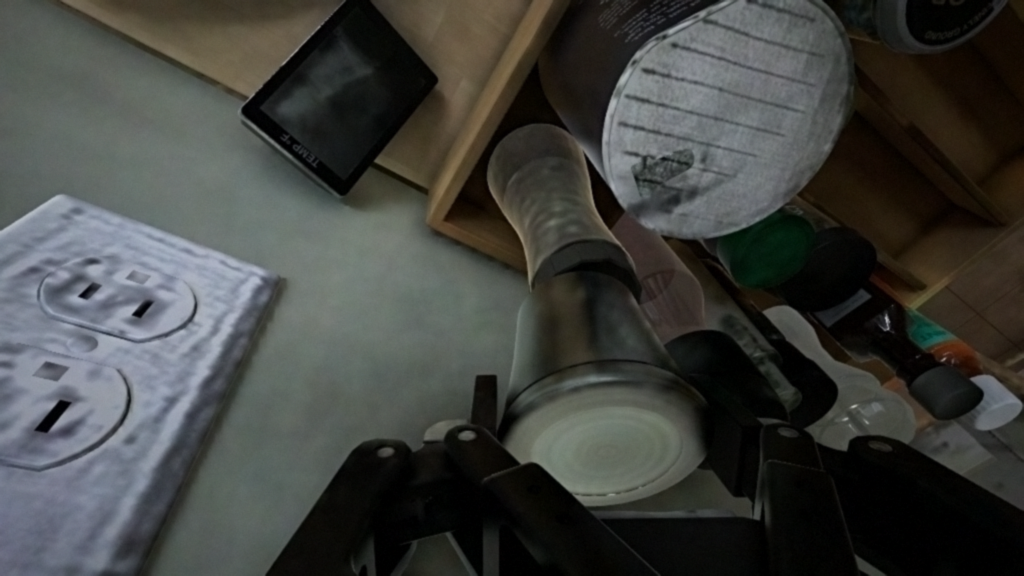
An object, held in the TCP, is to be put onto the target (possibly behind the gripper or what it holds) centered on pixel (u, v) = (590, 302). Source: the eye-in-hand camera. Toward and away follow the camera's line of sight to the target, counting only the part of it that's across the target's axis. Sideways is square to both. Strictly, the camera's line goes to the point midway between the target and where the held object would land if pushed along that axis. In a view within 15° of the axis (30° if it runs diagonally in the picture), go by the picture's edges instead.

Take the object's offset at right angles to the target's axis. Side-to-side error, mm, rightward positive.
-7.5 mm

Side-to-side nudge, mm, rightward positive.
7.5 mm

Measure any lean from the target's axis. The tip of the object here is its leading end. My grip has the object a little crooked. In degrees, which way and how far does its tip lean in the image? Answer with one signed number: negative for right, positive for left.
-5°
